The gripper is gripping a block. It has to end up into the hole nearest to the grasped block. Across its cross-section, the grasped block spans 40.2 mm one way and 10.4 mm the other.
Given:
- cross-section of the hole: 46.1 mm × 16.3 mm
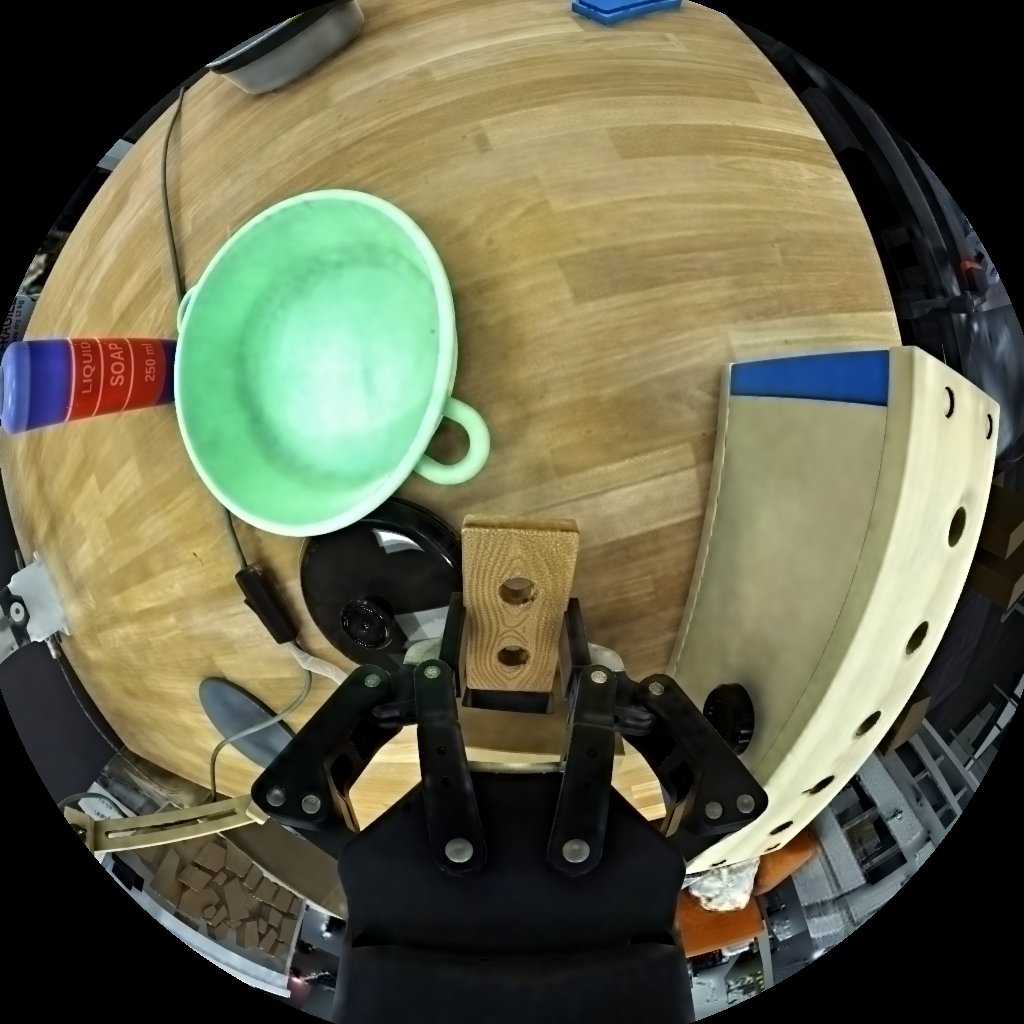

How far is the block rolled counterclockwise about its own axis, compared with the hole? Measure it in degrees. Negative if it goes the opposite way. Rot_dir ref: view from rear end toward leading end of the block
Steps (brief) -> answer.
Across its leading end, its midline runs from [468, 681] to [550, 683]
Matched to the hole, that would run from [468, 678] to [550, 686]
So it's rolled about 5° counterclockwise
So: 5

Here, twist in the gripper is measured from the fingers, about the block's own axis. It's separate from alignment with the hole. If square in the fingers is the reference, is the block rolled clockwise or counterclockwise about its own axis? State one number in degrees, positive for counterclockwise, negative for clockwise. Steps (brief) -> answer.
Across its leading end, its midline runs from [468, 681] to [550, 683]
Square in the fingers, that would run from [468, 681] to [550, 683]
So it's rolled about 0°
So: 0

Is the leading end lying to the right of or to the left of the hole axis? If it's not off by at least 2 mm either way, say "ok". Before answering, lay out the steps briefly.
Leading end at [509, 683], hole at [508, 700]
Gap along the axis ≈ 30.4 mm
Pushed straight in, it lands at [506, 722]
Its miss has a component of 0.6 px left
Scale that way ≈ 1.82 px/mm
Offset = 0.6 / 1.82 = 0.3 mm
So: ok

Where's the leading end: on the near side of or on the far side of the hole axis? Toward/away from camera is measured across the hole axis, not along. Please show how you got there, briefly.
Leading end at [509, 683], hole at [508, 700]
Gap along the axis ≈ 30.4 mm
Pushed straight in, it lands at [506, 722]
Its miss has a component of 22.5 px to the near side
Scale that way ≈ 1.28 px/mm
Offset = 22.5 / 1.28 = 17.6 mm
So: near side

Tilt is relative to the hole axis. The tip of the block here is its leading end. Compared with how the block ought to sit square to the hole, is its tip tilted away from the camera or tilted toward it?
Away from the camera

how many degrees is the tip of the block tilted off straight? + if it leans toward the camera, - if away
-10°

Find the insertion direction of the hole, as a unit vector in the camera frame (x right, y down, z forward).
[-0.05, 0.95, 0.29]

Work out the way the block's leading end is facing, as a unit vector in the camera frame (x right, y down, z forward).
[-0.05, 0.89, 0.45]
